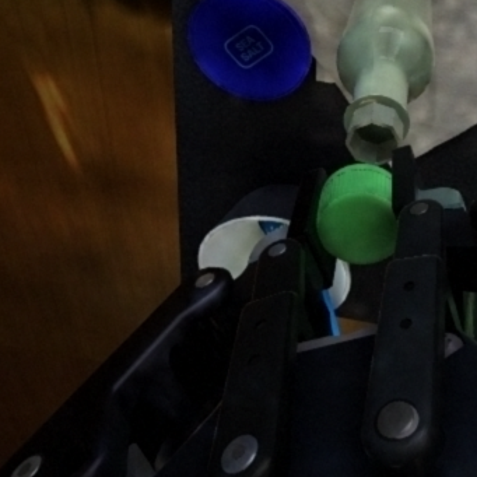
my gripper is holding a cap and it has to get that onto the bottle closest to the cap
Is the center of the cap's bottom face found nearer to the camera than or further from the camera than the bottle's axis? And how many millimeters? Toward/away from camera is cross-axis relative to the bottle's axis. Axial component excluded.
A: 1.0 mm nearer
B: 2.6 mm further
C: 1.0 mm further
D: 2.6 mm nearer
D
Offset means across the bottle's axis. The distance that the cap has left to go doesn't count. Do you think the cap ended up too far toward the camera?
Yes
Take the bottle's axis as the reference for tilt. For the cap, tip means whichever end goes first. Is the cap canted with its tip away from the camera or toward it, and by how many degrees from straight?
Tip away from the camera, 10.9°
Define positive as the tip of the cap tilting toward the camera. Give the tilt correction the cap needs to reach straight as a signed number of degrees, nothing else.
10.9
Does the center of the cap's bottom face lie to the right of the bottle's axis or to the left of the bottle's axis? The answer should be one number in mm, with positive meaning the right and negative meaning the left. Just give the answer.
-0.7
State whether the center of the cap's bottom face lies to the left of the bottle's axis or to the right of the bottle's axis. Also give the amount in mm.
Left, 0.7 mm
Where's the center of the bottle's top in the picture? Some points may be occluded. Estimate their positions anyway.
(373, 143)
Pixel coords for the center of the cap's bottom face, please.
(362, 200)
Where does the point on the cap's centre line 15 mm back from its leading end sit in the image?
(361, 228)
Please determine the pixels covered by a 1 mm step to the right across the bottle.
2.7
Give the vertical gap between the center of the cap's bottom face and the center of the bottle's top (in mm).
33.8 mm
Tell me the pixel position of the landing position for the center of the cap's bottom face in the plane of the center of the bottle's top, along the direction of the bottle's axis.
(372, 137)
